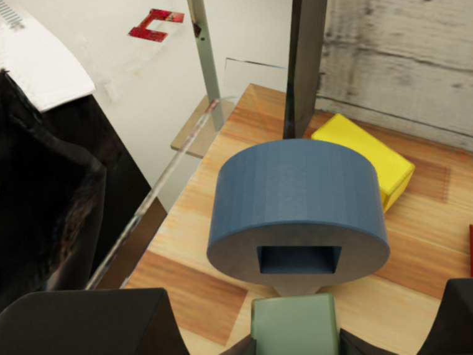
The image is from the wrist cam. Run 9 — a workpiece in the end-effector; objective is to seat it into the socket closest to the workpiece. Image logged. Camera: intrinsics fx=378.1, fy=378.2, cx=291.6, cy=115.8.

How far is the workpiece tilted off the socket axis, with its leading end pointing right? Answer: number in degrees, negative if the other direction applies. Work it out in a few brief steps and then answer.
Leading end at [297, 304]
10 mm back along its center line: [299, 333]
If it were straight, that would be at [298, 333]
The difference has a component of 0.9 px right
At about 2.72 px/mm, that's 0.9 / 2.72 = 0.3 mm
Its back end leans asin(0.3 / 10) = 2° that way, so its leading end points left
Answer: -2
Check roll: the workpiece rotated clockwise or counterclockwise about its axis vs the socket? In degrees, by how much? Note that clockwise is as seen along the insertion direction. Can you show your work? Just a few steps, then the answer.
Across its leading end, its midline runs from [260, 307] to [336, 300]
Matched to the socket, that would run from [258, 305] to [336, 302]
So it's rolled about 11° counterclockwise
Answer: counterclockwise, 11°
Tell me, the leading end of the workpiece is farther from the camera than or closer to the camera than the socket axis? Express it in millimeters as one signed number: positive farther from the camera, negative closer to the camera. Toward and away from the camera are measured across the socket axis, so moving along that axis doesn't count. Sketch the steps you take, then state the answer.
Leading end at [297, 304], socket at [298, 261]
Gap along the axis ≈ 17.0 mm
Pushed straight in, it lands at [297, 259]
Its miss has a component of 1.5 px closer to the camera
Scale that way ≈ 0.85 px/mm
Offset = 1.5 / 0.85 = 1.8 mm
Answer: -1.8
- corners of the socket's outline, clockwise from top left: [255, 245], [342, 246], [334, 273], [260, 273]
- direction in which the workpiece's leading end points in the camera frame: [-0.04, -0.78, 0.62]
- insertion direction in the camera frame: [0.00, -0.76, 0.64]
